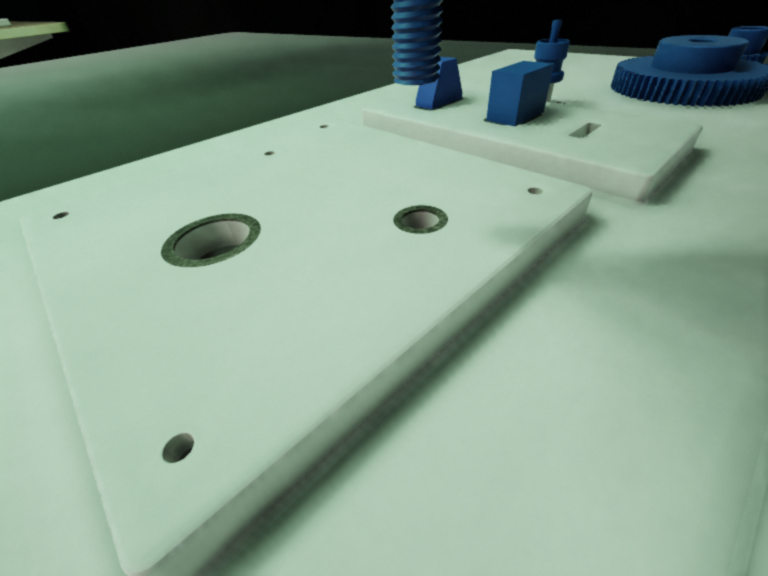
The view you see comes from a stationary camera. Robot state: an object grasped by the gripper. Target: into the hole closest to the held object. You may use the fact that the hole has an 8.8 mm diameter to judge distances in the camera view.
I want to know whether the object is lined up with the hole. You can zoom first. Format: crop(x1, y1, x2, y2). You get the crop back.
crop(250, 0, 630, 380)
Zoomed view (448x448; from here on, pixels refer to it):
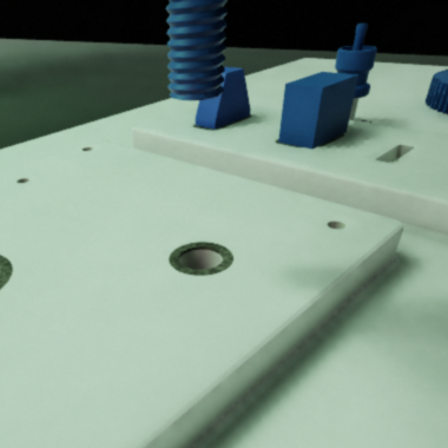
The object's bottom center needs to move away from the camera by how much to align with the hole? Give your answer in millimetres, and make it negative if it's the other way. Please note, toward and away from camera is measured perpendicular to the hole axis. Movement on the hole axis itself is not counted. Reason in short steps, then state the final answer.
Bottom at (195, 93), hole at (200, 257)
Gap along the axis ≈ 29.1 mm
Pushed straight in, it lands at (196, 263)
Its miss has a component of 6.0 px closer to the camera
Scale that way ≈ 2.66 px/mm
Offset = 6.0 / 2.66 = 2.3 mm
Answer: 2.3
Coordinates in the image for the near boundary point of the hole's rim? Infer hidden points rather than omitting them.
(201, 269)
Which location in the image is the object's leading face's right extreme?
(223, 92)
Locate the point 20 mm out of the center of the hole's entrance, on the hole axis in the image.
(201, 152)
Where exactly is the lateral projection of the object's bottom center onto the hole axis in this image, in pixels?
(201, 90)
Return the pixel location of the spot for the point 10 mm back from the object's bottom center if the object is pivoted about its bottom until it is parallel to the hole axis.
(195, 7)
